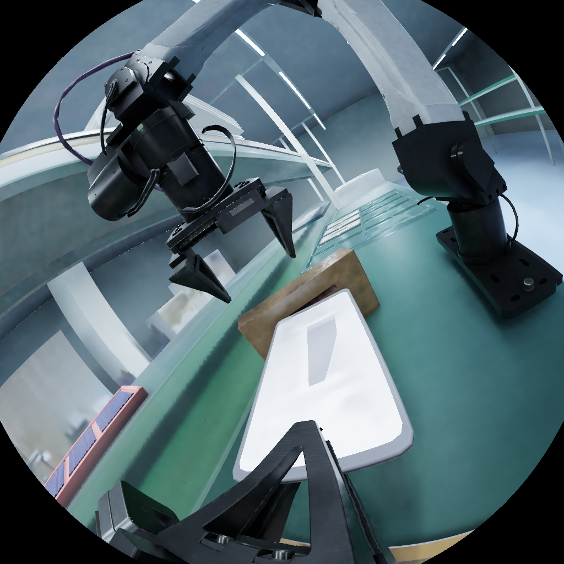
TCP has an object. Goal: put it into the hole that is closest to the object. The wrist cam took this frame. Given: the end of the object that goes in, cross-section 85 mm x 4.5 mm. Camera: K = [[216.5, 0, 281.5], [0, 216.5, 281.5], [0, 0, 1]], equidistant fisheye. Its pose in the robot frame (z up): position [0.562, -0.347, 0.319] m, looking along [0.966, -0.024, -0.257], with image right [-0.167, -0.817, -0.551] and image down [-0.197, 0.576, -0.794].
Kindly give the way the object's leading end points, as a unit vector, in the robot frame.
[0.96, -0.29, -0.07]
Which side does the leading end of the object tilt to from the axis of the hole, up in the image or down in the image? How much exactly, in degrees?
Up, 6°
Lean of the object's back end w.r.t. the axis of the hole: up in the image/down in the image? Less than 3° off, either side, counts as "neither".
Down
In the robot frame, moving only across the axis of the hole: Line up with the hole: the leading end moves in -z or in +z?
-z
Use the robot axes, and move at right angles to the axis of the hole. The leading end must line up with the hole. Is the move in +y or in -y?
+y
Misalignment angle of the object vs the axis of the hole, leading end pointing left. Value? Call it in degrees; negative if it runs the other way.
-16
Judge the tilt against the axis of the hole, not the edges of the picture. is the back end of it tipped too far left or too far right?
left
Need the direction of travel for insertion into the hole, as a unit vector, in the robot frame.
[1.00, 0.00, 0.00]
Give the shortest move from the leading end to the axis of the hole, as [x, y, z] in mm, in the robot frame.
[0.0, 3.6, -7.6]
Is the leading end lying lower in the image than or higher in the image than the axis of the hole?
Higher
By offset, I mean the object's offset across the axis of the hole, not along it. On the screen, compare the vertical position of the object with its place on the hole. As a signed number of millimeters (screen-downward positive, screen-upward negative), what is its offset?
-8 mm
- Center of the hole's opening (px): [306, 306]
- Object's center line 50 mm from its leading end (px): [313, 330]
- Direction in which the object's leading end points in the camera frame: [0.11, -0.30, 0.95]
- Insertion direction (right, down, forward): [-0.17, -0.20, 0.97]
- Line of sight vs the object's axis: 24°
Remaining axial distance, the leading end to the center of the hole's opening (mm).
Can't tell exactly at this size: probably 21 to 48 mm. A closer look would settle it.
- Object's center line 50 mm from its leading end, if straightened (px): [329, 324]
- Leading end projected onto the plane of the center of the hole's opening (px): [305, 299]
